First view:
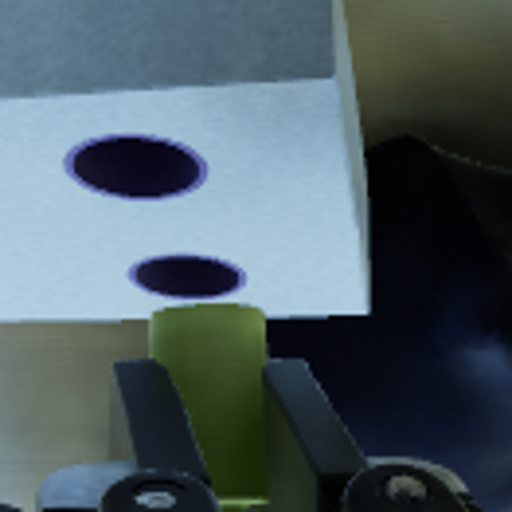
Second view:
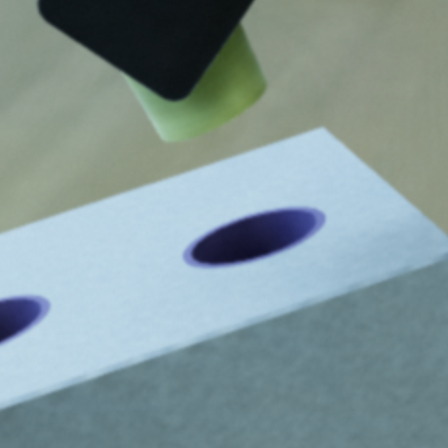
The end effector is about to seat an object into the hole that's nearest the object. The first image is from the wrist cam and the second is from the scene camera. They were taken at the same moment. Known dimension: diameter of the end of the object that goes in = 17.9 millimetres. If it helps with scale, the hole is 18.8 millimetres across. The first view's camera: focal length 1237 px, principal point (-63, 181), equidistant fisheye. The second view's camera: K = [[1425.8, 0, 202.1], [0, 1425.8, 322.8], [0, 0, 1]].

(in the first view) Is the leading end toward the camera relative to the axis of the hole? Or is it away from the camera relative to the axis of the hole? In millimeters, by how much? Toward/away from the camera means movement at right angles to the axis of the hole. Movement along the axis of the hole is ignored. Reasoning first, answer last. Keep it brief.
The first view: leading end at (207, 313), hole at (136, 168)
The second view: leading end at (214, 109), hole at (253, 236)
Let g be the gap along the axis, d the offset away from the first view's camera, and s the offset to the right in the first view
s ≈ 11.4 mm
In the first view it looks 19.0 mm out along the axis: 0.89 g + 0.45 d - 0.02 s = 19.0
In the second view it looks -0.2 mm across the axis (right is positive): -0.99 d - 0.12 s = -0.2
Solving: g = 22.2 mm, d = -1.2 mm
Answer: Toward, 1.2 mm

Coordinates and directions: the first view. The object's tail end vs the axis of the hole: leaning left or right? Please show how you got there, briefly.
Leading end at (207, 313)
20 mm back along its center line: (210, 459)
If it were straight, that would be at (198, 454)
The difference has a component of 12.7 px right
At about 7.4 px/mm, that's 12.7 / 7.4 = 1.7 mm
Its tail end leans asin(1.7 / 20) = 5° that way, so its leading end points left
Answer: Right

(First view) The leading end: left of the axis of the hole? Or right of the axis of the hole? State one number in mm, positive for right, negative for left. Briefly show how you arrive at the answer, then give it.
Leading end at (207, 313), hole at (136, 168)
Gap along the axis ≈ 22.1 mm
Pushed straight in, it lands at (213, 169)
Its miss has a component of 77.8 px right
Scale that way ≈ 6.8 px/mm
Offset = 77.8 / 6.8 = 11.4 mm
Answer: 11.4

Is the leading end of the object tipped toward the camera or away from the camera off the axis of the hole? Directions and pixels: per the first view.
Toward
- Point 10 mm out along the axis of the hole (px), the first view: (131, 231)
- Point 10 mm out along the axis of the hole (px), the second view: (234, 172)
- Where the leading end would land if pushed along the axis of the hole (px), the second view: (259, 262)

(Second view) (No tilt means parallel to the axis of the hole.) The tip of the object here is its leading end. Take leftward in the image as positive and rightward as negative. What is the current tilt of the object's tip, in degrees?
-11°

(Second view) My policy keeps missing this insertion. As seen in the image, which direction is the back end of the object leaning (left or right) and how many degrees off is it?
Left, 11 degrees
